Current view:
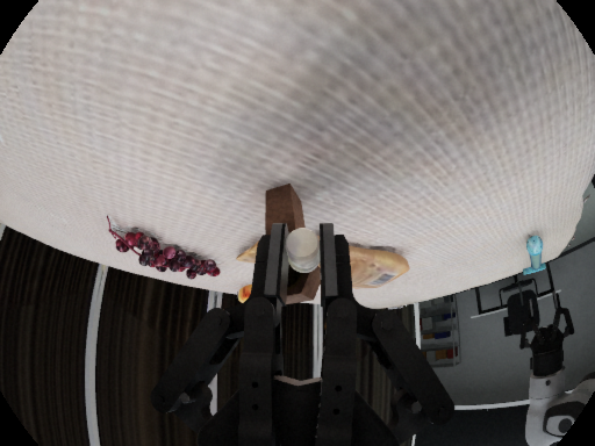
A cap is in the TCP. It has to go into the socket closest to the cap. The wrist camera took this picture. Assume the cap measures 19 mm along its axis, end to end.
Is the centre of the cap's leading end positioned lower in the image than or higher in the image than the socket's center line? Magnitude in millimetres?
4.1 mm higher
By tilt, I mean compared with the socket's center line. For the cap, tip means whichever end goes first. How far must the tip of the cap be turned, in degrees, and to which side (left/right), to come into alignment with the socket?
14.7 degrees, right
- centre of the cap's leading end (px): (304, 257)
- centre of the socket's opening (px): (283, 269)
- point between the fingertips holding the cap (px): (303, 243)
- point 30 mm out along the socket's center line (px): (258, 251)
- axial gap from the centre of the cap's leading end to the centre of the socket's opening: 4.4 mm
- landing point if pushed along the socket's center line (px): (306, 259)
